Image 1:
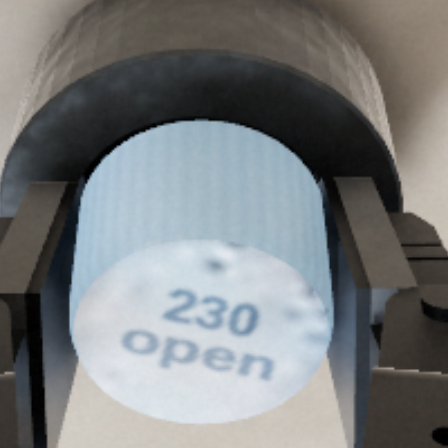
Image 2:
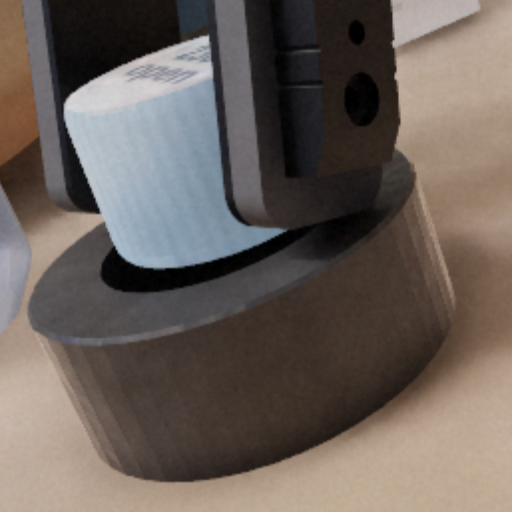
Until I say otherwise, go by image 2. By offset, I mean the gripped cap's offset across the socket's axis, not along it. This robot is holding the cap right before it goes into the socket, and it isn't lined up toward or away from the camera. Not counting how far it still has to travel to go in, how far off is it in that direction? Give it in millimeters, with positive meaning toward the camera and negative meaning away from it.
-1.1 mm

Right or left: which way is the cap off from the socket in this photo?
It's off to the right.

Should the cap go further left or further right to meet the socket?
left

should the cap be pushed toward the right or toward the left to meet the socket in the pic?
toward the left
